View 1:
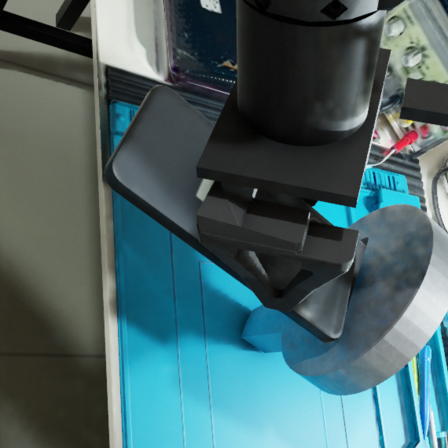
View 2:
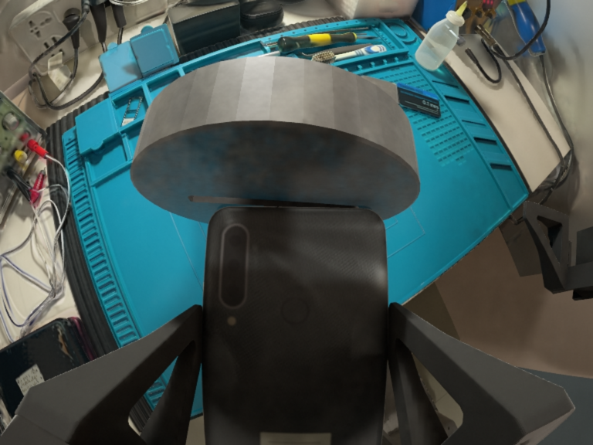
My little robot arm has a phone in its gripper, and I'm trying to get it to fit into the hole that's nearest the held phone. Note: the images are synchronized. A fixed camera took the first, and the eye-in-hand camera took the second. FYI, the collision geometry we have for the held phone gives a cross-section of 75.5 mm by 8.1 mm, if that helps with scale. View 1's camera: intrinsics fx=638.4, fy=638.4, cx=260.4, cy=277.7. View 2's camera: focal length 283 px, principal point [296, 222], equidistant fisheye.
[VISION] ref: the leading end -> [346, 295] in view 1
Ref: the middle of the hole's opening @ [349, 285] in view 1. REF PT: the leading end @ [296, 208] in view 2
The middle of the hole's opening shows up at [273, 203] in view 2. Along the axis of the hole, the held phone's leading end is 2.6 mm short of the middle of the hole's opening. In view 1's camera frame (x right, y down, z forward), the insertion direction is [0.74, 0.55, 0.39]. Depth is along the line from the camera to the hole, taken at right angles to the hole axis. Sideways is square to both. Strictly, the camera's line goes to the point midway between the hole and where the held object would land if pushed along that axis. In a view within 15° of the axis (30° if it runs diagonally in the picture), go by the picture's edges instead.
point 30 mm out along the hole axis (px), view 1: [314, 258]
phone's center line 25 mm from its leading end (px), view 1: [317, 272]
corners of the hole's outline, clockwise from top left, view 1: [359, 240], [369, 235], [338, 337], [328, 340]
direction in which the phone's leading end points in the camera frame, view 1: [0.73, 0.55, 0.41]
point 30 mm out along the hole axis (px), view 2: [270, 272]
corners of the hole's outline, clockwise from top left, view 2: [186, 195], [360, 206], [354, 211], [190, 201]
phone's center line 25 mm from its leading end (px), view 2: [295, 267]
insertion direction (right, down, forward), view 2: [0.03, -0.97, 0.25]
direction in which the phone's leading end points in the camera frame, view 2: [0.02, -0.96, 0.26]
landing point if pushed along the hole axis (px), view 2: [297, 202]
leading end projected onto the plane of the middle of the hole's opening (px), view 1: [349, 297]
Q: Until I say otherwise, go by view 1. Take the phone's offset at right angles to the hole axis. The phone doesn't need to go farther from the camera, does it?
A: Yes, it does.
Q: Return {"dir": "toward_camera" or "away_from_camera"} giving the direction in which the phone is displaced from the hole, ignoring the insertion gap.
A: {"dir": "toward_camera"}
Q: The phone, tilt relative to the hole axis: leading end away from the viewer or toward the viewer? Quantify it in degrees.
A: 1.3° away
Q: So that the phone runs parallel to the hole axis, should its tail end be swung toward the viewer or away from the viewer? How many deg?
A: 1.3° away
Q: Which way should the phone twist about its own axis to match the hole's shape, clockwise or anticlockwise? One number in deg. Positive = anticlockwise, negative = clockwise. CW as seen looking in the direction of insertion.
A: -6.9
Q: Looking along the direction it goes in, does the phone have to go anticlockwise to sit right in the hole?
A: No
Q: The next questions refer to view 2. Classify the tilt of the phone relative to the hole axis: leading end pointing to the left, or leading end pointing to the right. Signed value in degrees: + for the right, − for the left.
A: -0.8
